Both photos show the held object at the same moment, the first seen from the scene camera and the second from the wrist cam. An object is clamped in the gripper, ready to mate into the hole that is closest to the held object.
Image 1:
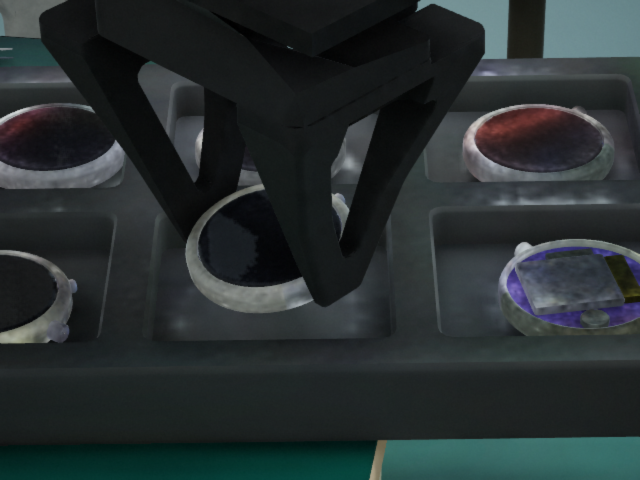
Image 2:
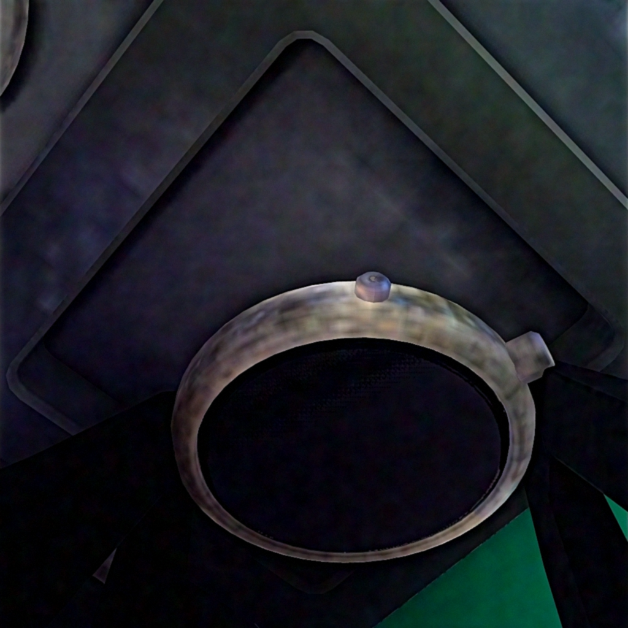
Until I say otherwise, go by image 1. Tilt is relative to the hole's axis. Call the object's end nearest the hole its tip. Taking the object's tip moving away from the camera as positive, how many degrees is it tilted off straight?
9°
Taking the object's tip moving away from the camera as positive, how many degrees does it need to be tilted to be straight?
-9°
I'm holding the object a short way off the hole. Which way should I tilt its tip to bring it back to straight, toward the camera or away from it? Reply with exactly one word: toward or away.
toward
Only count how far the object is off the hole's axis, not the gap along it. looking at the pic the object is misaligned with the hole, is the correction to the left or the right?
to the left
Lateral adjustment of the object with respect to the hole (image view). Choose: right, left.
Left
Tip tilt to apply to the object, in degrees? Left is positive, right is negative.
+9°
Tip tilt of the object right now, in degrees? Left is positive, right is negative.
-9°
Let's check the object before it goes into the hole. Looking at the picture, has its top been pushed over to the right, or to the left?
Left
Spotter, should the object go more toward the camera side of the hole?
No
